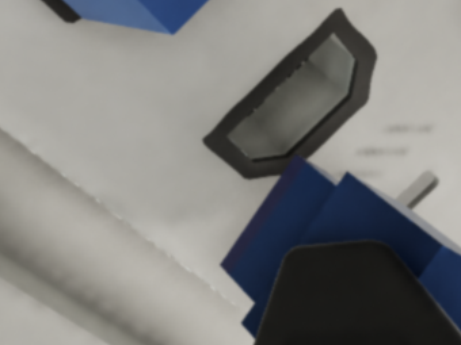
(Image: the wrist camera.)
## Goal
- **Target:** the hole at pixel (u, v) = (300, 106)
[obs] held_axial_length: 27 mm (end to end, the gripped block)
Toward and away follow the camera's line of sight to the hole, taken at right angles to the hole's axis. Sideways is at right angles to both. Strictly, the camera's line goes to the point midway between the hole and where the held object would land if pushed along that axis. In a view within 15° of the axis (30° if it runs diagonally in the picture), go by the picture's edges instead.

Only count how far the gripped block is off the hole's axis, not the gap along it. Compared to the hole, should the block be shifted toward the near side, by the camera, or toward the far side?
Toward the near side, 3.7 mm.

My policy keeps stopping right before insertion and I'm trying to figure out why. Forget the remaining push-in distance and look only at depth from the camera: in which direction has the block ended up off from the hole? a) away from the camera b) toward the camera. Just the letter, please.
a

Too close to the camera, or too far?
Too far.

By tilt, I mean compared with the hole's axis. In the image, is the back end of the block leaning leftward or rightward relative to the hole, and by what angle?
Rightward, 6°

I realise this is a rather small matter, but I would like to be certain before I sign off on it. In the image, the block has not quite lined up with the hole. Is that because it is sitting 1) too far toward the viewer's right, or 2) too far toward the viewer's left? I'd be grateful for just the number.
2
